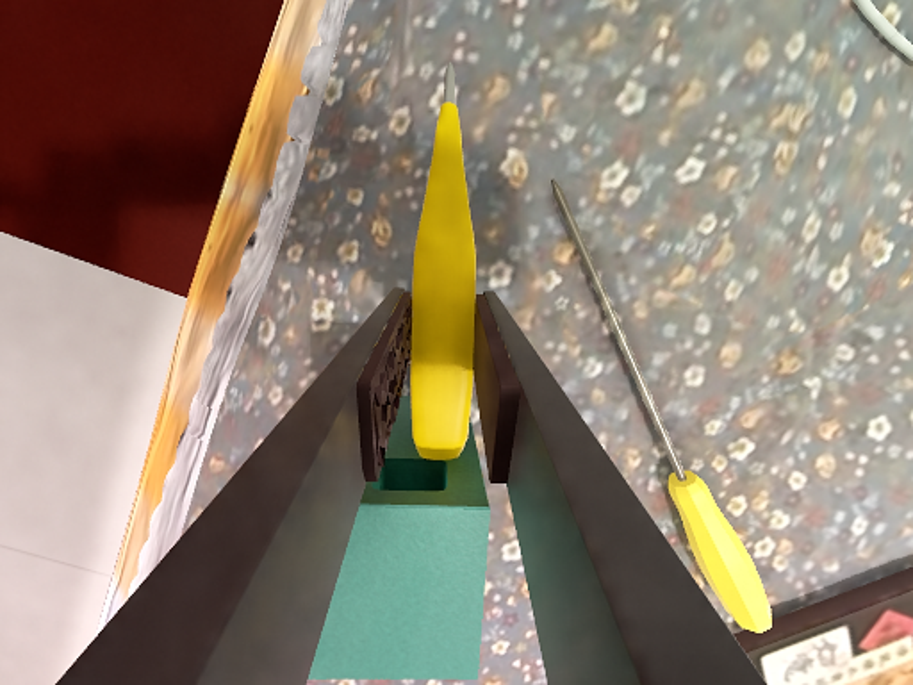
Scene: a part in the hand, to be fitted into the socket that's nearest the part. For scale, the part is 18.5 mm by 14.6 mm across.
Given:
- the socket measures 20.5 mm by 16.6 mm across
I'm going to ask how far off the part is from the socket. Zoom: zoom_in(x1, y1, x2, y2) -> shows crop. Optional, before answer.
zoom_in(290, 260, 580, 550)
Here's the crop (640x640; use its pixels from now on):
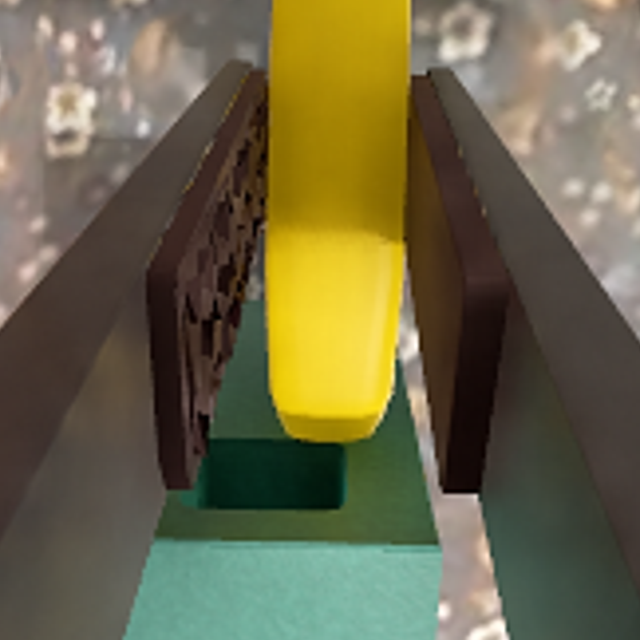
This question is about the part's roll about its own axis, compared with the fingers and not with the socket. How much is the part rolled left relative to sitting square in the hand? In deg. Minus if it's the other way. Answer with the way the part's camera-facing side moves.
-2
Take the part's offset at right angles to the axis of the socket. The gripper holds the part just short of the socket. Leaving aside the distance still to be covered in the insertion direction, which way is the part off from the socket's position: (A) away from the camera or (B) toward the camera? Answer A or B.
A
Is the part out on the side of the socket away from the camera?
Yes
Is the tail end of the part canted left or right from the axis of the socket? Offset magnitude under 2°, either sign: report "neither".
neither
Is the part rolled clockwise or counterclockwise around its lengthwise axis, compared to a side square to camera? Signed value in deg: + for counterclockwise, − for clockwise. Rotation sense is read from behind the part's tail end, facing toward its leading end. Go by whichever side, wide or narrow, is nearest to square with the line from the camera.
+1
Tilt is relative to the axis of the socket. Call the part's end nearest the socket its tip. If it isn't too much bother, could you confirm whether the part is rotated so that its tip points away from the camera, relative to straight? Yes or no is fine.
No
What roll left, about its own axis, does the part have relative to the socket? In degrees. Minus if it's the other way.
-1
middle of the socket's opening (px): [268, 471]
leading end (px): [329, 424]
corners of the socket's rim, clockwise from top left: [201, 436], [346, 441], [347, 512], [174, 508]
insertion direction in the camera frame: [-0.05, 0.99, 0.14]
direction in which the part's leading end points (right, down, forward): [-0.03, 0.99, 0.12]
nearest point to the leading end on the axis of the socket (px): [269, 455]
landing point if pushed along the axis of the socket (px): [329, 438]
